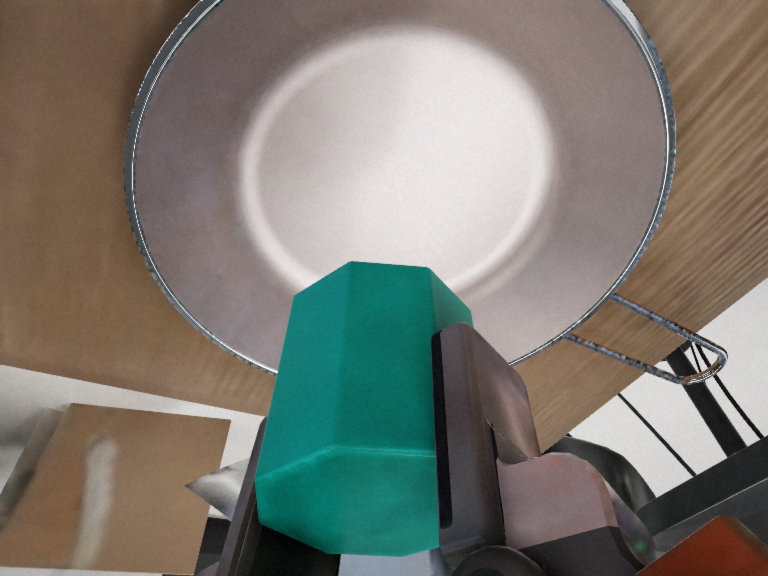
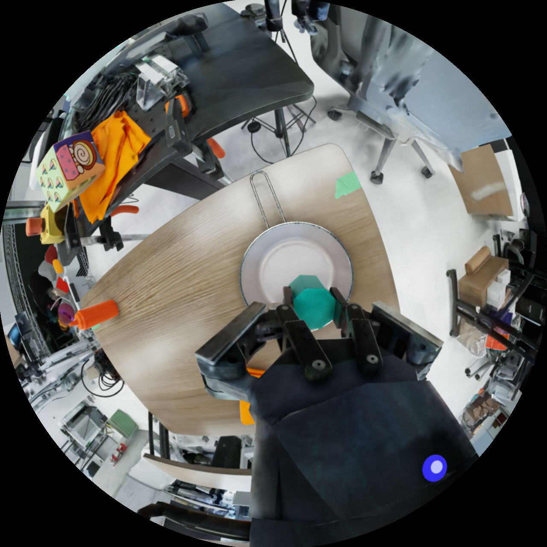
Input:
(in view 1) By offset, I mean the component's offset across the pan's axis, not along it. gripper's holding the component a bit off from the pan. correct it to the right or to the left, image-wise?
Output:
to the right

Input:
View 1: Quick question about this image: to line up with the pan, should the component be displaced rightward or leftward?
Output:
It should be displaced rightward.

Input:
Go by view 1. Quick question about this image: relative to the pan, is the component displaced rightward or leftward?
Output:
It's displaced leftward.

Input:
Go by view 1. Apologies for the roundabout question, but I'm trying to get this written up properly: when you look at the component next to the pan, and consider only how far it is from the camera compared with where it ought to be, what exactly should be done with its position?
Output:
Move it closer to the camera

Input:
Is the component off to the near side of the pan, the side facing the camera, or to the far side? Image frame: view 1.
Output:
far

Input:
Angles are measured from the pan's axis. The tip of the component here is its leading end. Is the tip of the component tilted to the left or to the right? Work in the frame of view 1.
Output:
The tip is tilted to the right.

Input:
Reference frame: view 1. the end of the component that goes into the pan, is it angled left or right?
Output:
right
